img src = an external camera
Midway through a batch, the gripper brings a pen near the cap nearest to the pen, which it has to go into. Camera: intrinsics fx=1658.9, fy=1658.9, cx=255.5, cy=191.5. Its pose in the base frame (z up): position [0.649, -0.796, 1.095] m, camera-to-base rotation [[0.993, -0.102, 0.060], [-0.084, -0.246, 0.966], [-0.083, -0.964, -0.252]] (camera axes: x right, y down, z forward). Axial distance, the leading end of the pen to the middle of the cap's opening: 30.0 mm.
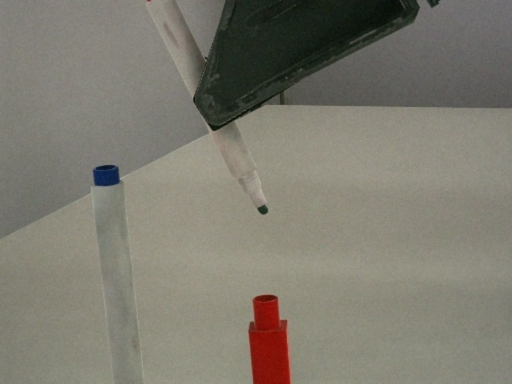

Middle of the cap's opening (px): (265, 298)
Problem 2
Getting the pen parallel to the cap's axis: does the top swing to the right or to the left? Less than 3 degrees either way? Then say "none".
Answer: Right
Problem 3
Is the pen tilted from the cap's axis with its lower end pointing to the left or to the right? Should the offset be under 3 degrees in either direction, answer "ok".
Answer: Right
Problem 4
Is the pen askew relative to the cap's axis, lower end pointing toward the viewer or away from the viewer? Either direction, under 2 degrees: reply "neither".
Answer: Toward
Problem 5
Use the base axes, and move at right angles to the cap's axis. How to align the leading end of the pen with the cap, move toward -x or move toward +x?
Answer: -x
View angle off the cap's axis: 72 degrees
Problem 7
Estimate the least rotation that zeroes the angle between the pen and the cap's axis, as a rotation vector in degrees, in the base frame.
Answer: [6, 21, 0]
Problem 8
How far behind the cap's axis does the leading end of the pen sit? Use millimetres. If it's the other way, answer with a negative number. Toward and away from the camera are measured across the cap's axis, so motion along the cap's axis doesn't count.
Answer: 0.5
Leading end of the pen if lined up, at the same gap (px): (258, 215)
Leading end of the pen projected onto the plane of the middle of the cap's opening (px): (272, 297)
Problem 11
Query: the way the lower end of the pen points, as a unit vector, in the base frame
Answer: [0.35, -0.10, -0.93]
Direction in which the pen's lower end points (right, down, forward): [0.44, 0.88, 0.16]
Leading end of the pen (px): (265, 214)
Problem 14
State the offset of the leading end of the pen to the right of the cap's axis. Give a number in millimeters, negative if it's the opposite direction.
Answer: 2.6
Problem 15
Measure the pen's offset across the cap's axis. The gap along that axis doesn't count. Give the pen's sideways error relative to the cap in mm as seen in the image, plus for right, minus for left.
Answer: +2.6 mm
